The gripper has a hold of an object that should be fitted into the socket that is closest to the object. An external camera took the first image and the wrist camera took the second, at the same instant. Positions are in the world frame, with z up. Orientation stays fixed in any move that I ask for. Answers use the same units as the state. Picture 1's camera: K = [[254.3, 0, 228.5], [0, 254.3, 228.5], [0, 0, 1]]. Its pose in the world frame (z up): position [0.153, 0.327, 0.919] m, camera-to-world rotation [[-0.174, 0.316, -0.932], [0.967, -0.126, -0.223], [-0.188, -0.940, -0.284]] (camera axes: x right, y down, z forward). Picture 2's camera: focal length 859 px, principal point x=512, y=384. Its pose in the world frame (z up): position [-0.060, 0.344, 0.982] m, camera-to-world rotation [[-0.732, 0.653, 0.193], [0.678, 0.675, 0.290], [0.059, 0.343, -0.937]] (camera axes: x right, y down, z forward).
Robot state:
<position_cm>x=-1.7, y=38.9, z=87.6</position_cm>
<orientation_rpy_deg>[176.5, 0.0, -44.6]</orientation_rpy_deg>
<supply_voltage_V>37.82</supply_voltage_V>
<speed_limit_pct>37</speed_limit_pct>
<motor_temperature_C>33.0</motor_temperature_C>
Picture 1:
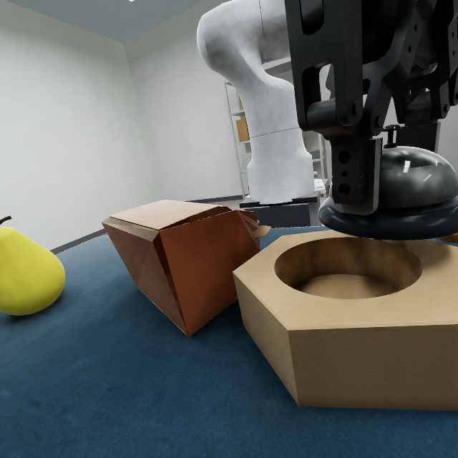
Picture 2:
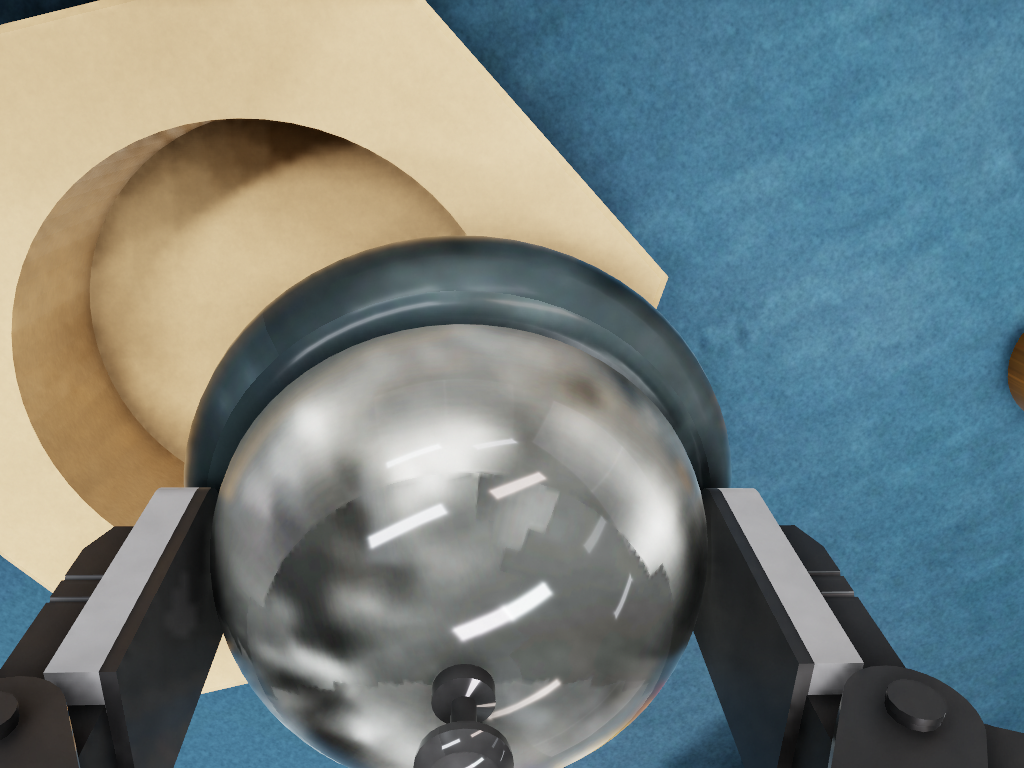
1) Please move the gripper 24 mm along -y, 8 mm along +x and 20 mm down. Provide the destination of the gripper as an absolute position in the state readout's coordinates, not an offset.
x=-0.9, y=36.5, z=85.6
